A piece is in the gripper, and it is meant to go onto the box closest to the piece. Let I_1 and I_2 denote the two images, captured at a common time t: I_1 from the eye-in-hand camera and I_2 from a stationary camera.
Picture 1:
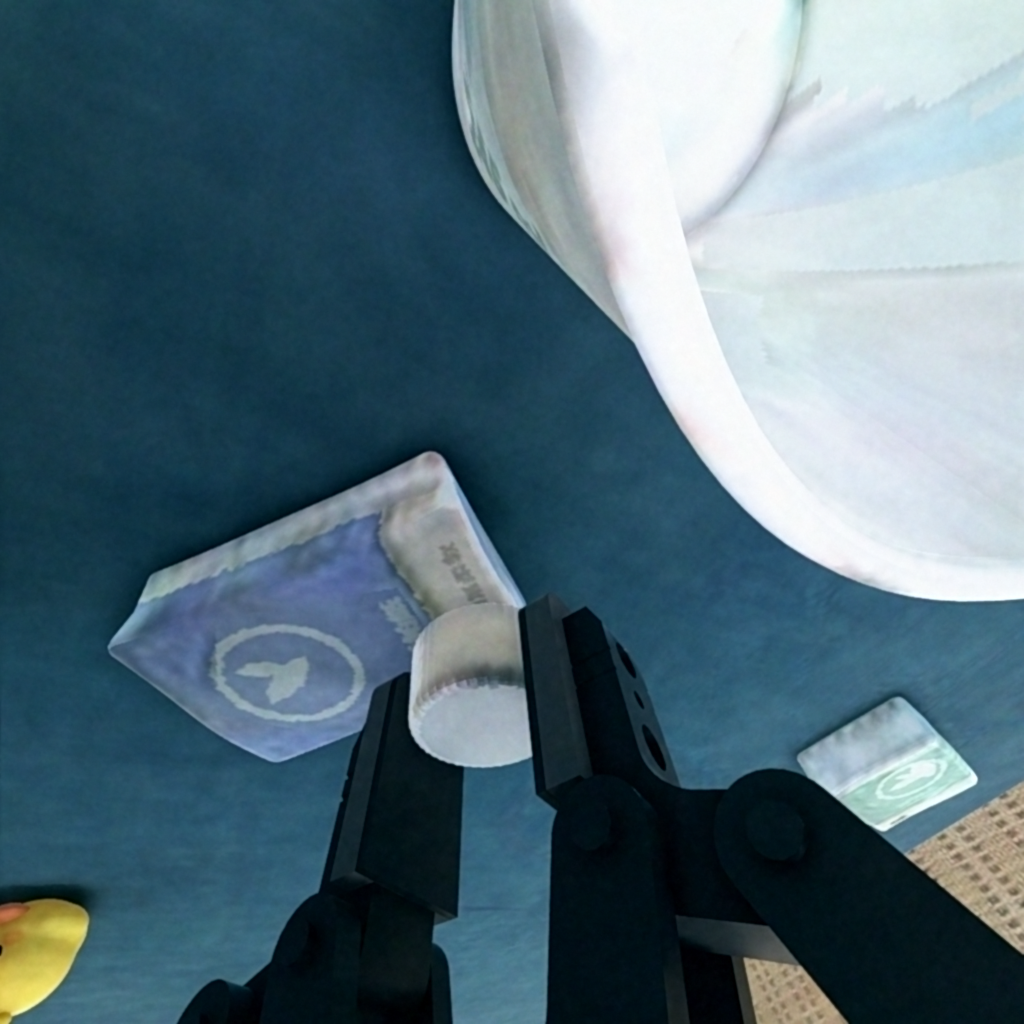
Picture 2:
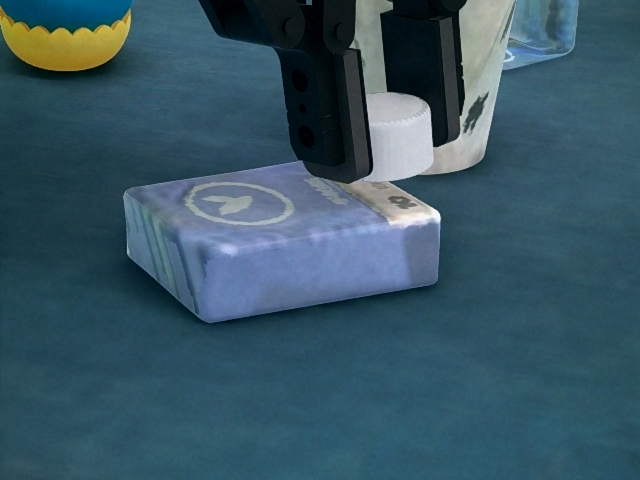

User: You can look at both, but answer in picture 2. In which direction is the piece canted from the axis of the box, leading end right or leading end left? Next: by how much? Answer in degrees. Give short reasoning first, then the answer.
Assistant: Leading end at (381, 163)
10 mm back along its center line: (379, 130)
If it were straight, that would be at (383, 130)
The difference has a component of 3.8 px left
At about 3.53 px/mm, that's 3.8 / 3.53 = 1.1 mm
Its tail end leans asin(1.1 / 10) = 6° that way, so its leading end points right
=> right, 6°
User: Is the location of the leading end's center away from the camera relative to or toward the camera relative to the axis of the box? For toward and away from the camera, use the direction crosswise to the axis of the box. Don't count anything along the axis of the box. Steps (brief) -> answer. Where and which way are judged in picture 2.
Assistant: Picture 2: leading end at (381, 163), box at (280, 198)
Picture 1: leading end at (485, 653), box at (346, 658)
Let g be the gap along the axis, d the offset away from picture 2's camera, and s the offset to the right in picture 2
s ≈ 28.1 mm
In picture 2 it looks 11.2 mm out along the axis: 0.93 g + 0.36 d - 0.01 s = 11.2
In picture 1 it looks -0.9 mm out along the axis: 0.77 g - 0.64 d - 0.02 s = -0.9
Solving: g = 8.3 mm, d = 10.5 mm
=> away
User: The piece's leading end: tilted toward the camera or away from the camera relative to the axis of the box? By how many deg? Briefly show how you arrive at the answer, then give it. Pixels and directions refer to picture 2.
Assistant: If it were straight, the piece would be seen about 70° from end-on
It's seen about 69° from end-on
Its tail end leans 70 - 69 = 1° toward the camera, so its leading end points away from the camera
=> away, 1°
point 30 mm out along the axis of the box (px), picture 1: (335, 798)
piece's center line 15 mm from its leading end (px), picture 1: (489, 718)
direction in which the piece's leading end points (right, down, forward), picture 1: [-0.09, -0.57, 0.81]
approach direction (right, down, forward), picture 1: [-0.19, -0.57, 0.80]
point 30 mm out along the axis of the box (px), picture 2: (284, 97)
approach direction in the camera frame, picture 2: [-0.05, 0.93, 0.37]
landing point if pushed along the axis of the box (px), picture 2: (379, 190)
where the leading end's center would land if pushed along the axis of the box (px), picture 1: (480, 623)
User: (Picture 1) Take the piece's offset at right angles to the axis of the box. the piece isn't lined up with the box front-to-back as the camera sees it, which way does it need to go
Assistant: back, away from the camera
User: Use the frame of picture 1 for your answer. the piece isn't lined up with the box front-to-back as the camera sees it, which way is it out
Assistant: forward, toward the camera
